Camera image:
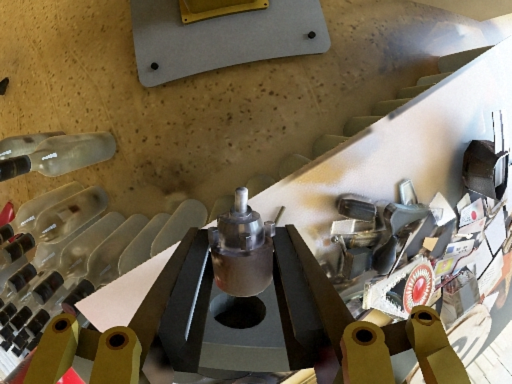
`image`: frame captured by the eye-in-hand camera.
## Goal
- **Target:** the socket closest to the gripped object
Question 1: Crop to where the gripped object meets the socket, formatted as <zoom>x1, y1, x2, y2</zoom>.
<zoom>130, 144, 370, 384</zoom>
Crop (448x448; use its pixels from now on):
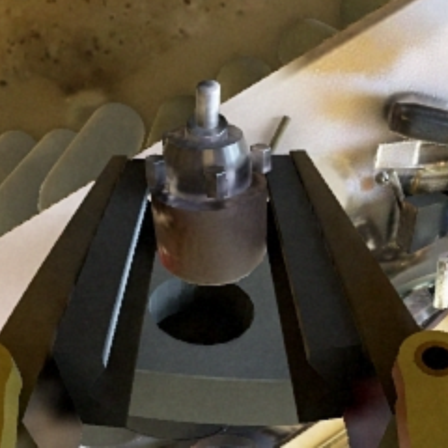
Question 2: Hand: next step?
Tilt the gripped object's rear end 8 degrees to the right, pivoting on its leading end. Move the gripped object 9 mm further from the camera. Then slide it straight in.
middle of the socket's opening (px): (202, 306)
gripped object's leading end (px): (212, 254)
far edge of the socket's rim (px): (205, 274)
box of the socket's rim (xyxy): [148, 274, 254, 345]
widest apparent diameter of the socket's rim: 107 px
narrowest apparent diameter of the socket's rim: 70 px
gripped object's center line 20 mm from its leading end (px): (208, 191)
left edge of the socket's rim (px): (149, 299)
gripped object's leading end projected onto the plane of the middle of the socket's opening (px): (204, 327)
